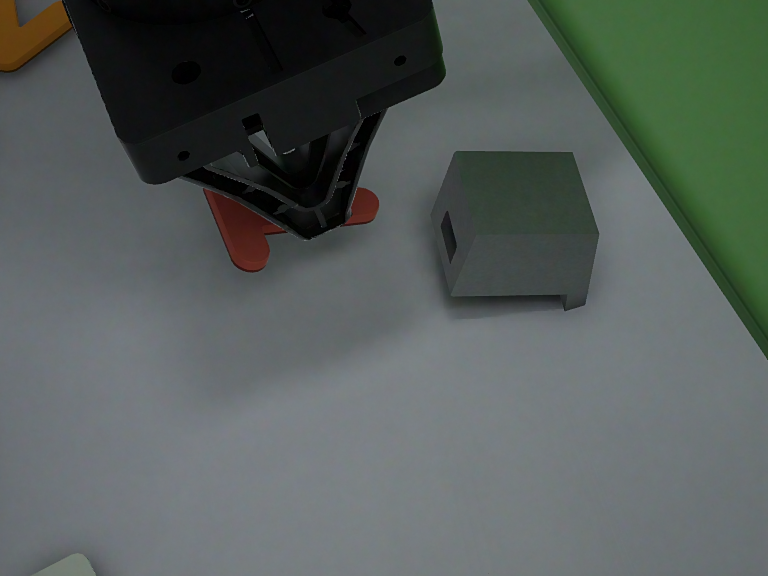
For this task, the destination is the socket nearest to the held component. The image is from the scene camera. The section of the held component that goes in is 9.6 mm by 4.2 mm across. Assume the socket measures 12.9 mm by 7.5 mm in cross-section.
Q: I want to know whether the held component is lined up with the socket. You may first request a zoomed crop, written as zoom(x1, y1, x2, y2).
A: zoom(300, 70, 530, 300)
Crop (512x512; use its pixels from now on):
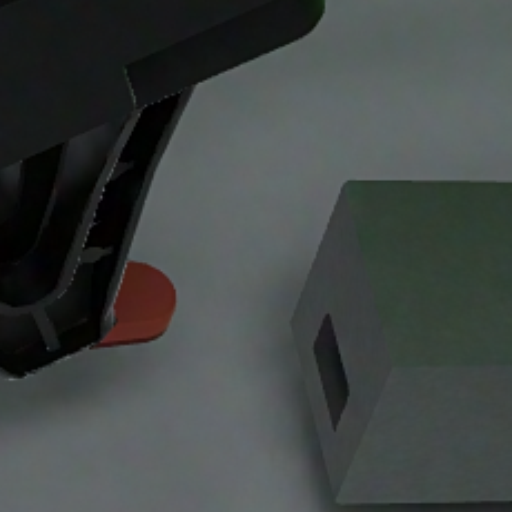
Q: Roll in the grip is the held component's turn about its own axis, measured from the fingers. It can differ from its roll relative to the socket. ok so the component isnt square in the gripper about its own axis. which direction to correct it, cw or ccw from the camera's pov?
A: ccw
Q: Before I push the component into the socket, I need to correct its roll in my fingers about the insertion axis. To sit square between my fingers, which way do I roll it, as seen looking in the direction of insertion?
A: Counterclockwise
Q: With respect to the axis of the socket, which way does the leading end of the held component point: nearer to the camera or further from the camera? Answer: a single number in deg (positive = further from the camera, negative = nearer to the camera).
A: +9
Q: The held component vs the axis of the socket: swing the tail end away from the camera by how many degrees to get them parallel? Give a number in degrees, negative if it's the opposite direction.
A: +9
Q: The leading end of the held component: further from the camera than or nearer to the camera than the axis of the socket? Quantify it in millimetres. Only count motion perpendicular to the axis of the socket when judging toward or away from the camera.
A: Further, 2.2 mm
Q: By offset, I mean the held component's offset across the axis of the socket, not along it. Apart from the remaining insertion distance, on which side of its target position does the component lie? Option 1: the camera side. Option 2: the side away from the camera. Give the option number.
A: 2
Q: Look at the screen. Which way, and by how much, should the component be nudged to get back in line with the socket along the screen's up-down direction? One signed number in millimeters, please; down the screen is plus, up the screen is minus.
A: +8.7 mm
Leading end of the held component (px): (171, 296)
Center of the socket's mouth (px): (331, 370)
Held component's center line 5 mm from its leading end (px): (133, 300)
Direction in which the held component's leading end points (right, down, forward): [0.90, -0.13, 0.42]
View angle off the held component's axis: 65°
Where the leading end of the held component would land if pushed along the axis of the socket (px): (325, 296)
